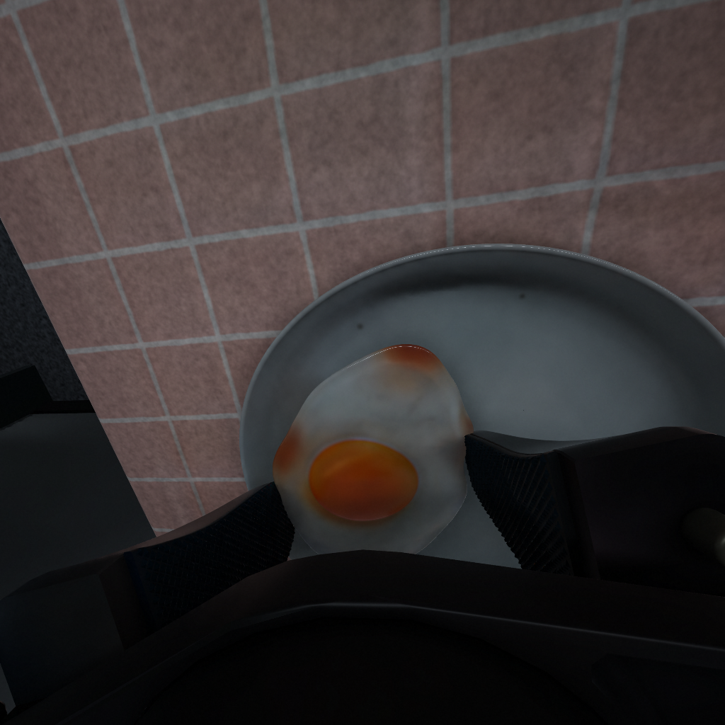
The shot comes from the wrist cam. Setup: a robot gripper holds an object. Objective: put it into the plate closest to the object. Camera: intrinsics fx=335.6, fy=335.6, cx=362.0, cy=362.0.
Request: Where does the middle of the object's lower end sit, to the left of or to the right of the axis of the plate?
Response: Left

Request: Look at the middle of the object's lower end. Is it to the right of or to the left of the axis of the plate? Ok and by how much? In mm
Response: 31.9 mm left

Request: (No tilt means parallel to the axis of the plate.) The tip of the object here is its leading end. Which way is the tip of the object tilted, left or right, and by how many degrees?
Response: Left, 13 degrees

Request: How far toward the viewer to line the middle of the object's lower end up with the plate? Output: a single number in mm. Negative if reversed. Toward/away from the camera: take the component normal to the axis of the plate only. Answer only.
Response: -15.3

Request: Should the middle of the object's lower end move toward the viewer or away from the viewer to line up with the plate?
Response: Away

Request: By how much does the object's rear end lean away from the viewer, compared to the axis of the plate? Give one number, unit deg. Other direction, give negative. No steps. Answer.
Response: -1

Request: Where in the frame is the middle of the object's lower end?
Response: [375, 474]

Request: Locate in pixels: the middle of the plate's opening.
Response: [462, 497]

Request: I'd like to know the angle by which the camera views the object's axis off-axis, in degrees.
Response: 41

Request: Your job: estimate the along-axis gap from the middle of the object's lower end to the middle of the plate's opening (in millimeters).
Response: 8.6

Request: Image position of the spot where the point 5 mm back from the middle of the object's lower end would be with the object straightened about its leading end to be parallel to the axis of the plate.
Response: [373, 484]

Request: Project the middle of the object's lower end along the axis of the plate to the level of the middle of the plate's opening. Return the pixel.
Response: [378, 458]
